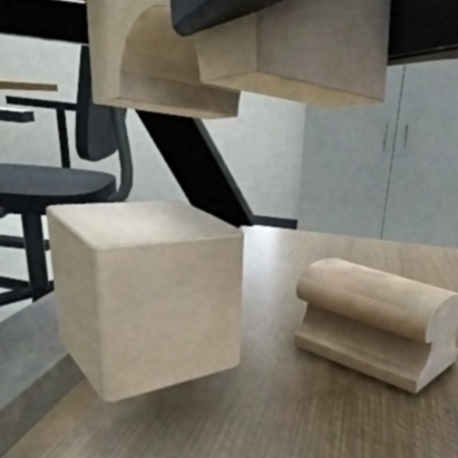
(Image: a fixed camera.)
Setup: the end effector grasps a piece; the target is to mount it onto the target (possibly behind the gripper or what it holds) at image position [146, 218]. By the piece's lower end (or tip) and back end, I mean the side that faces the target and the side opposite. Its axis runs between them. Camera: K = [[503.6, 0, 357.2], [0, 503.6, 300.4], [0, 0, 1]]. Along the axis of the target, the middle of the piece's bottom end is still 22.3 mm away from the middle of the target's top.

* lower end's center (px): [224, 103]
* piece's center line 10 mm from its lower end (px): [224, 50]
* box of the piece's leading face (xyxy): [92, 72, 385, 119]
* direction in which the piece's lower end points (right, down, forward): [-0.05, 0.97, 0.22]
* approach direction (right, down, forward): [-0.12, 0.93, 0.36]
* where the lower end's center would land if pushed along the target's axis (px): [222, 210]
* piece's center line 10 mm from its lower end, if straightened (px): [225, 49]
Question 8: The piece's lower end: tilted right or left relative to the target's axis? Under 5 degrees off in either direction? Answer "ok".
ok
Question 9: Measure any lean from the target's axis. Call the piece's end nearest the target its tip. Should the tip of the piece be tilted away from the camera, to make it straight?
Yes
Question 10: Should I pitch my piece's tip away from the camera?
Yes.
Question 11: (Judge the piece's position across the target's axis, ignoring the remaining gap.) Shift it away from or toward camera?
Toward
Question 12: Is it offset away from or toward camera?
Away
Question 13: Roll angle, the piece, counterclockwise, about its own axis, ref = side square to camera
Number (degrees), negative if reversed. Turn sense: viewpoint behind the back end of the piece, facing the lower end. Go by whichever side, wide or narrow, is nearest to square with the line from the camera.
+32
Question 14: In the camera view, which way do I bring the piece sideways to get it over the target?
To the left
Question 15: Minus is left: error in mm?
15 mm
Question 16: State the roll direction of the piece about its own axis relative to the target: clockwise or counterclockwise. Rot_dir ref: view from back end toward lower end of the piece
counterclockwise
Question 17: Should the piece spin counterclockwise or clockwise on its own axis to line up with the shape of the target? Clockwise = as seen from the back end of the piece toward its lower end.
clockwise
